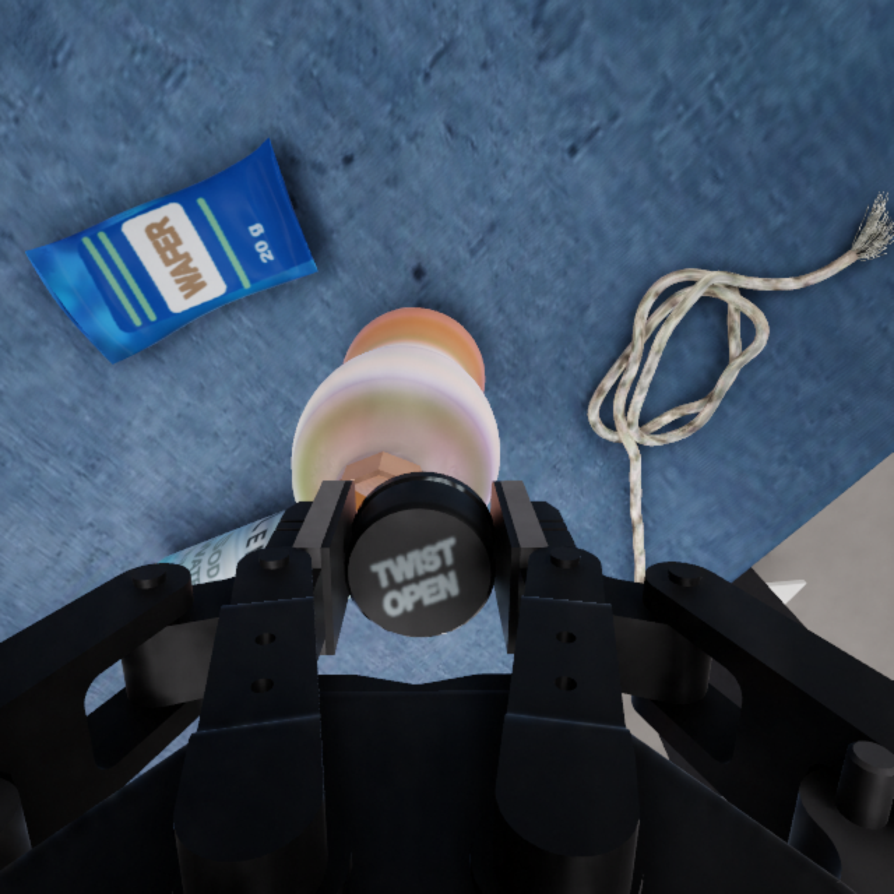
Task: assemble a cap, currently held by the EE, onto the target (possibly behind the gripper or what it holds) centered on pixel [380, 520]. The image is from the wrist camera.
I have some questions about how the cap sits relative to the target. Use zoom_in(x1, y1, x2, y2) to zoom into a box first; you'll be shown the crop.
zoom_in(230, 350, 570, 690)
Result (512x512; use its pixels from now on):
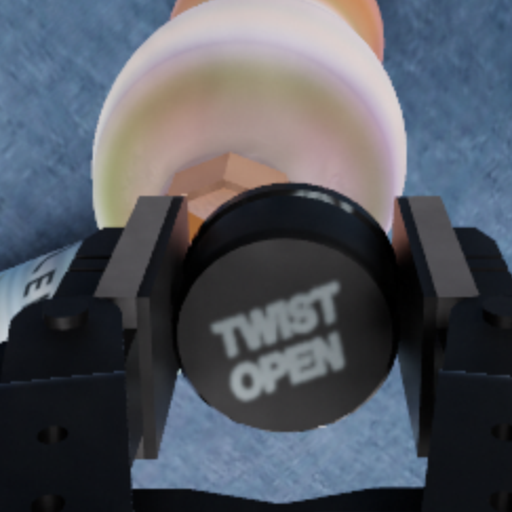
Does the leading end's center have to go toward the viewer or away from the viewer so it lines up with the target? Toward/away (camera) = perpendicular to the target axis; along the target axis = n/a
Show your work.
Leading end at (290, 284), target at (225, 256)
Gap along the axis ≈ 16.2 mm
Pushed straight on, it lands at (292, 240)
Its miss has a component of 22.6 px toward the viewer
Scale that way ≈ 5.51 px/mm
Offset = 22.6 / 5.51 = 4.1 mm
Final answer: away
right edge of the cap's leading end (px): (398, 296)
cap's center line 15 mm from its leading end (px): (289, 332)
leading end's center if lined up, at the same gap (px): (217, 301)
